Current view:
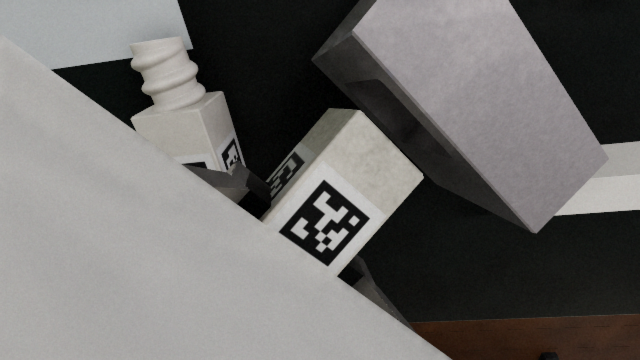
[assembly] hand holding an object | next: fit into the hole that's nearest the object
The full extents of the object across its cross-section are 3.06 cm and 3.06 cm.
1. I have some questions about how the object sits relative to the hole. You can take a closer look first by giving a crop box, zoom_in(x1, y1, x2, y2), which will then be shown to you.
zoom_in(210, 10, 500, 300)
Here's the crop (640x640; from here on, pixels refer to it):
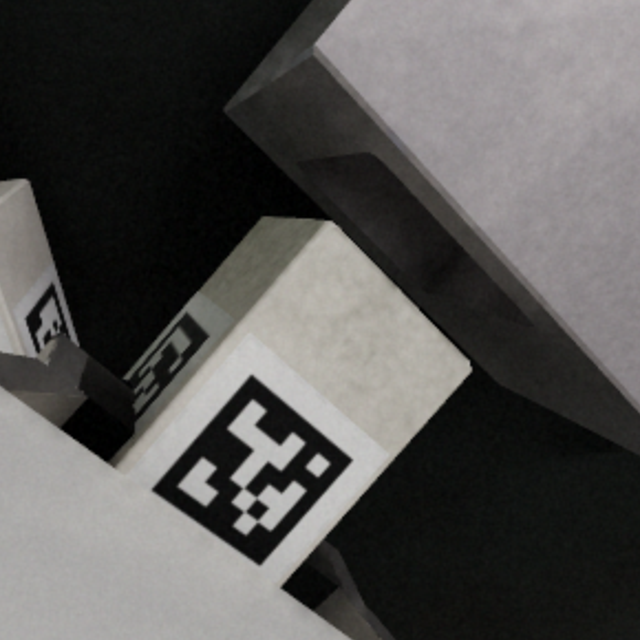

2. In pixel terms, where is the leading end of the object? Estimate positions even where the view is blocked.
(360, 283)

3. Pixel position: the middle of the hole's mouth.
(403, 237)

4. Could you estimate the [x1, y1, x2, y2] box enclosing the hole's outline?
[293, 151, 540, 330]

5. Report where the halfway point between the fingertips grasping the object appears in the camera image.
(174, 479)

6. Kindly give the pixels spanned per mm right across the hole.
6.7

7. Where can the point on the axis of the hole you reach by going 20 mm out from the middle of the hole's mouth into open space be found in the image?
(314, 339)

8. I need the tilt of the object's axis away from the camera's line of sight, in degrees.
79°

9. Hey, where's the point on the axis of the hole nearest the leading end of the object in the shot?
(362, 284)

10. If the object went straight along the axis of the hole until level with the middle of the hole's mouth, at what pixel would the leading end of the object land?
(401, 236)

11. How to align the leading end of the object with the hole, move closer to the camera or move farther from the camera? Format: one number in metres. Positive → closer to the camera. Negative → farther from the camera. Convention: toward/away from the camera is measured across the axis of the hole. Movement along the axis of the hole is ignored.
0.0005

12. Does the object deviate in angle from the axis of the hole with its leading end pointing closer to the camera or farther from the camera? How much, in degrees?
Farther, 3°
